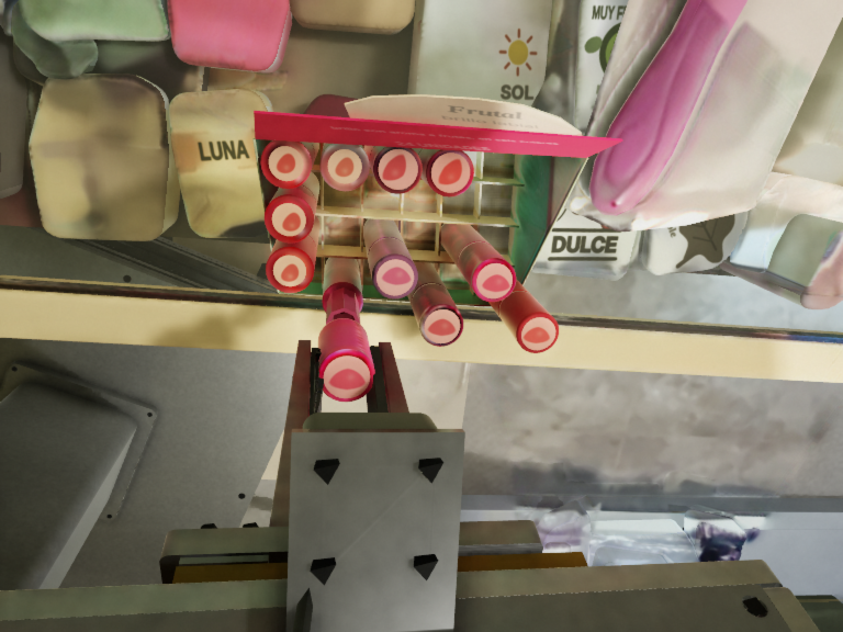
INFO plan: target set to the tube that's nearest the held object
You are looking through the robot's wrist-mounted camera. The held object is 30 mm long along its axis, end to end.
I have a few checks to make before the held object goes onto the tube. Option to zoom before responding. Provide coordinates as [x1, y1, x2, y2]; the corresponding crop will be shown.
[290, 280, 410, 400]
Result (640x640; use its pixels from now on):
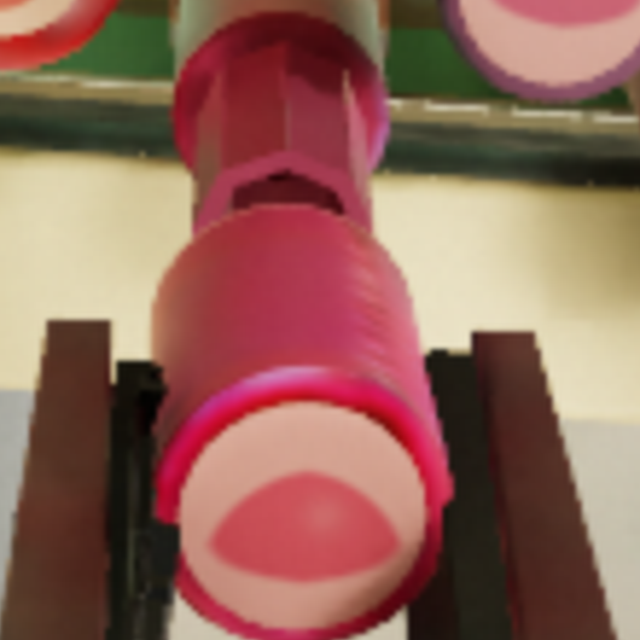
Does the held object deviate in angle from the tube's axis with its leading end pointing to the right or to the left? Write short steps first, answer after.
Leading end at [282, 326]
30 mm back along its center line: [302, 516]
If it were straight, that would be at [287, 521]
The difference has a component of 15.8 px to the right
At about 18.02 px/mm, that's 15.8 / 18.02 = 0.9 mm
Its rear end leans asin(0.9 / 30) = 2° that way, so its leading end points to the left
Final answer: Left
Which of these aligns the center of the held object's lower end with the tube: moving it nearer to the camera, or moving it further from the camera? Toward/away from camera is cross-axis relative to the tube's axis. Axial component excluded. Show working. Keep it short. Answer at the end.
Leading end at [282, 326], tube at [285, 235]
Gap along the axis ≈ 22.9 mm
Pushed straight on, it lands at [279, 209]
Its miss has a component of 26.8 px nearer to the camera
Scale that way ≈ 13.31 px/mm
Offset = 26.8 / 13.31 = 2.0 mm
Final answer: Further
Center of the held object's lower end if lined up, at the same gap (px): [288, 355]
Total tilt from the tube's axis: 2 degrees
